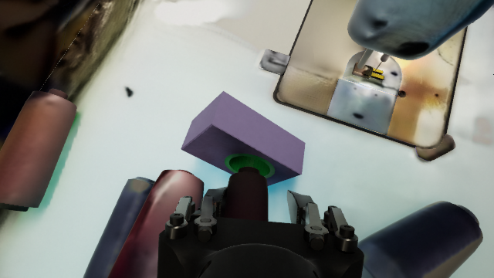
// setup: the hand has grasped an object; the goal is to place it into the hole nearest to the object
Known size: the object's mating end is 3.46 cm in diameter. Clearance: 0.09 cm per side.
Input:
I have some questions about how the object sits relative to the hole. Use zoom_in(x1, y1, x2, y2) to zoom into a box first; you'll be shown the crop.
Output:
zoom_in(210, 120, 320, 230)
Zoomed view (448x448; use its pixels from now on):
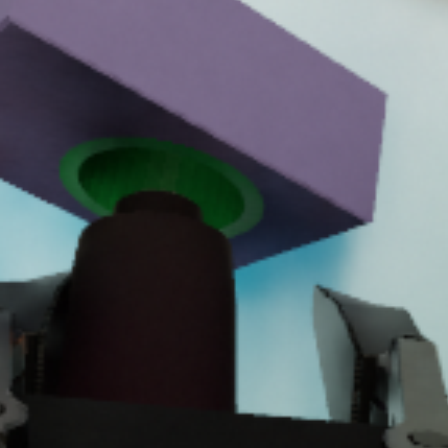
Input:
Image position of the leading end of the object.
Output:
x=158, y=208
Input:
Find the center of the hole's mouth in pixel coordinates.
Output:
x=160, y=192
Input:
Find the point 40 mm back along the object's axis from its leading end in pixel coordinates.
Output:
x=144, y=394
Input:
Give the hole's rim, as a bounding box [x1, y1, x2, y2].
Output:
[77, 147, 244, 232]
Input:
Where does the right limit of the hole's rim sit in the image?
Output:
x=243, y=211
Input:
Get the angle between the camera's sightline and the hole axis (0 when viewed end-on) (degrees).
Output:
63 deg
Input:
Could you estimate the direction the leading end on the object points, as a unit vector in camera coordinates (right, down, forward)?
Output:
[0.07, -0.83, 0.55]
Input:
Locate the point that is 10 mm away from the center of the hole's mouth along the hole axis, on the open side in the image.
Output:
x=150, y=234
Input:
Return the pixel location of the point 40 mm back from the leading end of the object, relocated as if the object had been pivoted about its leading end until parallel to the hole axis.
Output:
x=116, y=390
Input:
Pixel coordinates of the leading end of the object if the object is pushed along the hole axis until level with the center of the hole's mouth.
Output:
x=161, y=192
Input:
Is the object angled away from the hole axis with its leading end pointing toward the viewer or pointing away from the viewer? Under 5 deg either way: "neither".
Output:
neither
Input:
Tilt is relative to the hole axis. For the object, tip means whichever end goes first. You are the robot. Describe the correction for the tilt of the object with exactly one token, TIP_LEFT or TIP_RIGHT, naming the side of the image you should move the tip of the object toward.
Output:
TIP_RIGHT
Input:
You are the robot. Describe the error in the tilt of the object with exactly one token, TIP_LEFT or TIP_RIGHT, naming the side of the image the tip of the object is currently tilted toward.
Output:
TIP_LEFT
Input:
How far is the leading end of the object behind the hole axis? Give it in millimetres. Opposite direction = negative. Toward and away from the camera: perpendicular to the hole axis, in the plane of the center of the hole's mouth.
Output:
0.1
